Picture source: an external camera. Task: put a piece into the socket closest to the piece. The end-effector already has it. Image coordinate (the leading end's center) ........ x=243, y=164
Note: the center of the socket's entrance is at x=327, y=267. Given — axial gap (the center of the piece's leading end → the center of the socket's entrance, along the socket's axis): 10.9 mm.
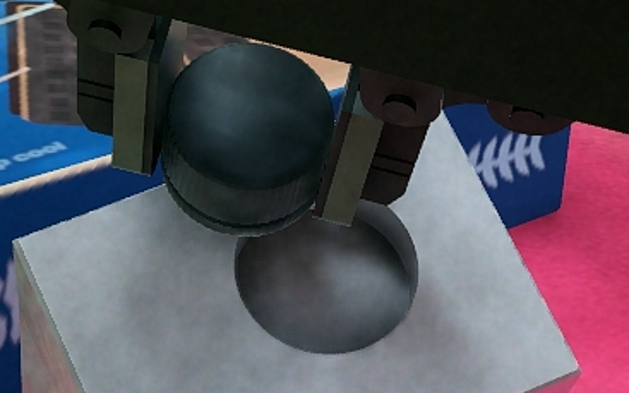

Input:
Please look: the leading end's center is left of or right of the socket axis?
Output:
left
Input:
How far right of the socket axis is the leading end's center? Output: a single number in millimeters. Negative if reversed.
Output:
-17.7
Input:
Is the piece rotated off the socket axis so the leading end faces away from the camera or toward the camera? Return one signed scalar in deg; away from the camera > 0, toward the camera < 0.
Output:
-3
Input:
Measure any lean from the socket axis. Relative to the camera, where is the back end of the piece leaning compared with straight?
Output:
Away from the camera
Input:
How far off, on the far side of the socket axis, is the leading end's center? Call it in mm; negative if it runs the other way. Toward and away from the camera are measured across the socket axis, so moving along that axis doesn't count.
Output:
10.7
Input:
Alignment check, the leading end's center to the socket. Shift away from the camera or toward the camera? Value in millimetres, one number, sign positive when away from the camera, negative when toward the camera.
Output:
-10.7
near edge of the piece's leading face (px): x=227, y=237
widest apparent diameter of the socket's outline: 186 px
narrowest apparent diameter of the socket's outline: 170 px
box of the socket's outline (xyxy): [233, 183, 418, 354]
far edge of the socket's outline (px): x=343, y=184
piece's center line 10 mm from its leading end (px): x=248, y=135
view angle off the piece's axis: 29°
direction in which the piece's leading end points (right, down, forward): [-0.12, 0.43, 0.89]
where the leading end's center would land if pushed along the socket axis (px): x=239, y=191
